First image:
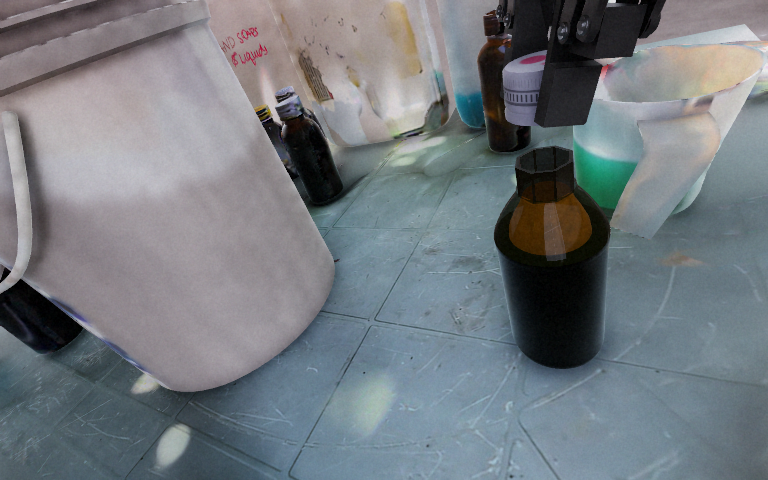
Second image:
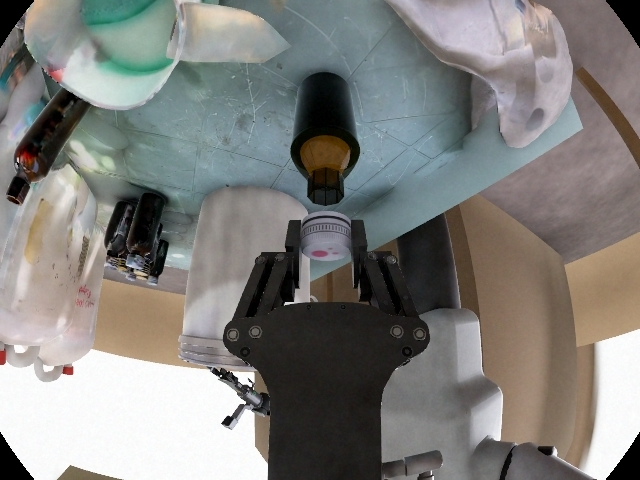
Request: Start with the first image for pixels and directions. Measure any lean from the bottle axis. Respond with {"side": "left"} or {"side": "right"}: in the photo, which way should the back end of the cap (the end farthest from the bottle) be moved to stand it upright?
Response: {"side": "left"}
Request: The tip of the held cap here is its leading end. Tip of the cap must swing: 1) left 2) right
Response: 2
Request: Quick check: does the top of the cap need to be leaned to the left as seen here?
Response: Yes.
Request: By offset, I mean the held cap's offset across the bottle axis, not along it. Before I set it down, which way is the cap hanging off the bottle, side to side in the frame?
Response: Right
